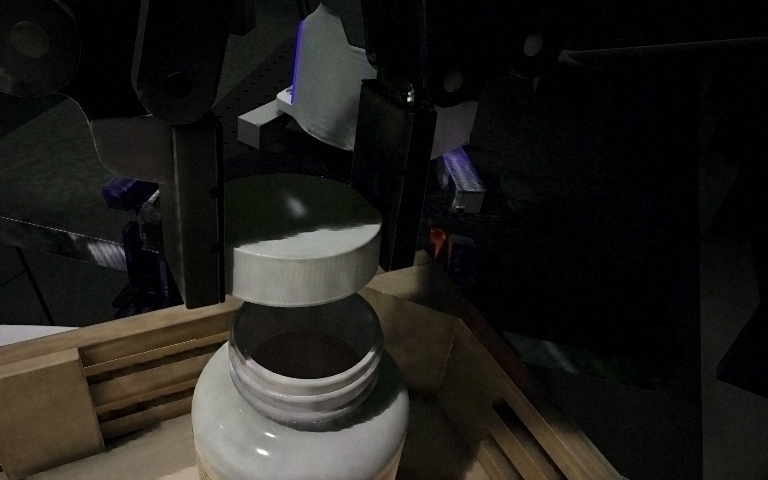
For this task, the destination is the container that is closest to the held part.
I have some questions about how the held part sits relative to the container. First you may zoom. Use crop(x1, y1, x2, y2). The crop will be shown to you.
crop(80, 120, 420, 460)
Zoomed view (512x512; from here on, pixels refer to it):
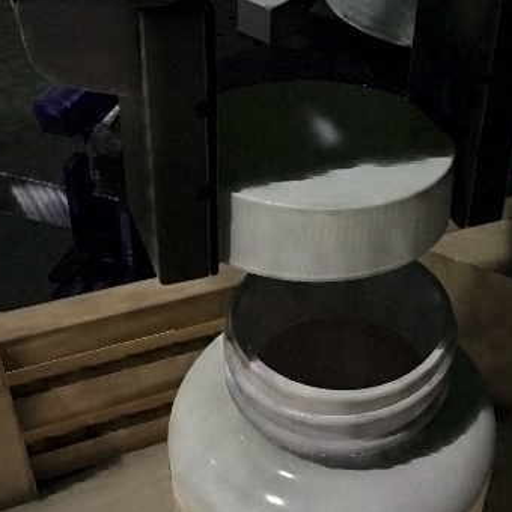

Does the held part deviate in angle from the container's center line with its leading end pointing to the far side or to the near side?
near side

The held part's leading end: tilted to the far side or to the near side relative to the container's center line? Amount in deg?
7° to the near side

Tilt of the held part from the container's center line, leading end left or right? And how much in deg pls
0°

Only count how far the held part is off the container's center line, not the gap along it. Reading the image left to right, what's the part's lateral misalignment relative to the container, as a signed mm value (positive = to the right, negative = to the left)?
-4.7 mm

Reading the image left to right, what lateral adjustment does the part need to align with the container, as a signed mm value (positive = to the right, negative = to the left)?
+4.7 mm

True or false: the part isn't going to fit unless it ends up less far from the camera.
True
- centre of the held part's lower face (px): (315, 202)
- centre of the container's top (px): (342, 309)
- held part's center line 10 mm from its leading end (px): (318, 142)
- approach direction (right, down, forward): [-0.12, 0.80, 0.59]
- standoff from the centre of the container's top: 17.6 mm
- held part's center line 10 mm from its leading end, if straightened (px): (317, 147)
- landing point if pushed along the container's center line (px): (312, 288)
